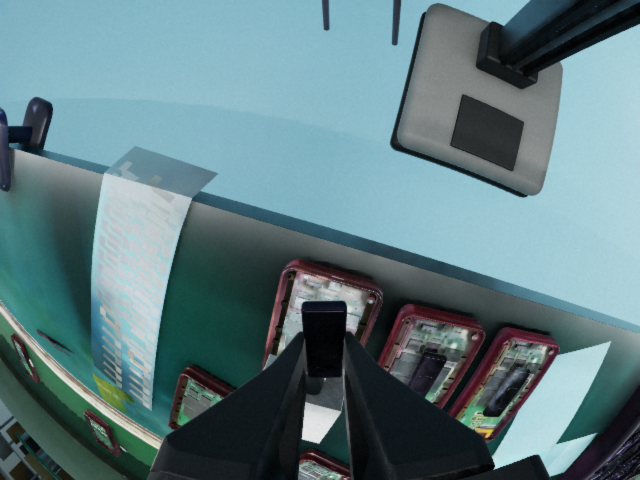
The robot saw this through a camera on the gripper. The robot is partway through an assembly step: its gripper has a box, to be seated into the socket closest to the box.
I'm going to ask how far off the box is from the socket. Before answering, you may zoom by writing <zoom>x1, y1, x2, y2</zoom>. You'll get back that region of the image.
<zoom>240, 250, 420, 430</zoom>
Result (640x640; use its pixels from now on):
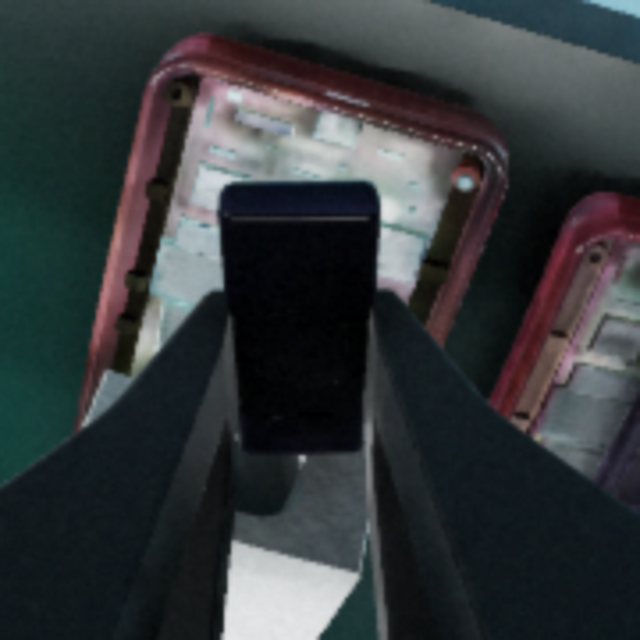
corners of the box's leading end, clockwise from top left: (240, 425), (362, 423), (364, 457), (239, 459)
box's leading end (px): (301, 441)

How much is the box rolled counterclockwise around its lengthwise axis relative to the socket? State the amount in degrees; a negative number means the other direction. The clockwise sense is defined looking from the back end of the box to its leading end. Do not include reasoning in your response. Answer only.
12
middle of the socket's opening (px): (223, 467)

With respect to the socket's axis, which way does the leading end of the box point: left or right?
right

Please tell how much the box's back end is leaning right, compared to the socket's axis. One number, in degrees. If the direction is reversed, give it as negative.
-12

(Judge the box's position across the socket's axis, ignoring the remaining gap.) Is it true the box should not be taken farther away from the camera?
Yes

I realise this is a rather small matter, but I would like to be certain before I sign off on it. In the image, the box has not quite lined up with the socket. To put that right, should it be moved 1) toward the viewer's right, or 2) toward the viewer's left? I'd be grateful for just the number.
2

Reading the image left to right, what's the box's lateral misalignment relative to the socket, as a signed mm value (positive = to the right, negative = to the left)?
+8.2 mm

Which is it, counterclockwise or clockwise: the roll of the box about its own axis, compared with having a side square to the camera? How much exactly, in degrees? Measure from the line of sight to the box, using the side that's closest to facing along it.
0°
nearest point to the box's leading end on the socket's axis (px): (225, 460)
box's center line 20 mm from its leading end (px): (300, 352)
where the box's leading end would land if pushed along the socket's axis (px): (298, 449)
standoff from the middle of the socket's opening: 2.0 mm
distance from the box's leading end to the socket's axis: 10.6 mm
